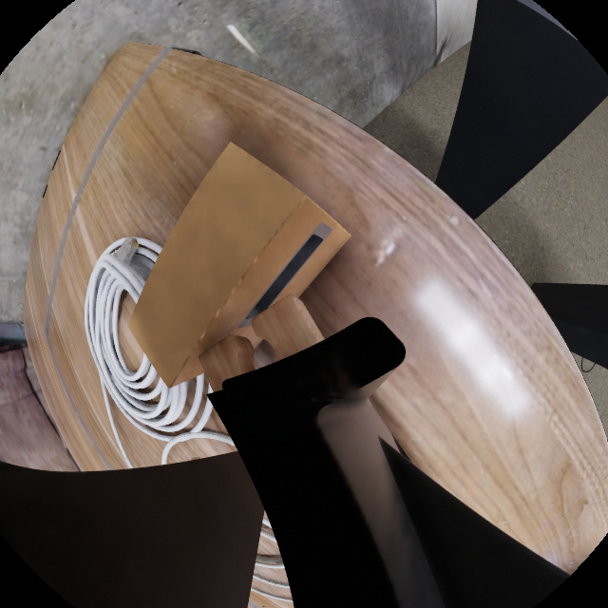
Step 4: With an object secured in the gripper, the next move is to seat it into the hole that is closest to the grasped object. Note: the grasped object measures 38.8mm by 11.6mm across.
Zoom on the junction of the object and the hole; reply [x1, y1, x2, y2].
[140, 240, 380, 480]
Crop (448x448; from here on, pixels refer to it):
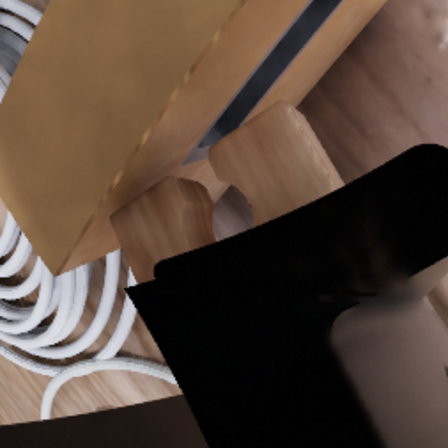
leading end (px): (202, 164)
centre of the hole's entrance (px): (269, 72)
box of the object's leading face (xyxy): [105, 95, 302, 218]
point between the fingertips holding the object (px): (307, 371)
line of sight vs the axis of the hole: 71.6°
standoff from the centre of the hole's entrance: 5.8 mm
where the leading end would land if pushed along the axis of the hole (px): (181, 141)
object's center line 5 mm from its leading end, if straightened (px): (220, 185)
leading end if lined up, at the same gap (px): (289, 92)
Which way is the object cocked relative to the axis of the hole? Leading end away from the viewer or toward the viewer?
away
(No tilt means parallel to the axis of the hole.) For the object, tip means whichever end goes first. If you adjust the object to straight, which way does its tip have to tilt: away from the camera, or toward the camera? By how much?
Toward the camera, 6.4 degrees
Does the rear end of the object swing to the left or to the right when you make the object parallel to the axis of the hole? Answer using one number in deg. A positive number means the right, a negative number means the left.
14.6
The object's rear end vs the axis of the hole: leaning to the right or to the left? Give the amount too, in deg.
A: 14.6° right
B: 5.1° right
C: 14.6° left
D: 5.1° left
C
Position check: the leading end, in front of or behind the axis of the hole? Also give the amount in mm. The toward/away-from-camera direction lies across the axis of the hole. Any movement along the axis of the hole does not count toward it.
in front, 6.5 mm
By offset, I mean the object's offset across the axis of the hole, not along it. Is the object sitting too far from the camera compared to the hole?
No
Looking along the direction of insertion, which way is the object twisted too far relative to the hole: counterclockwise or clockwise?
clockwise
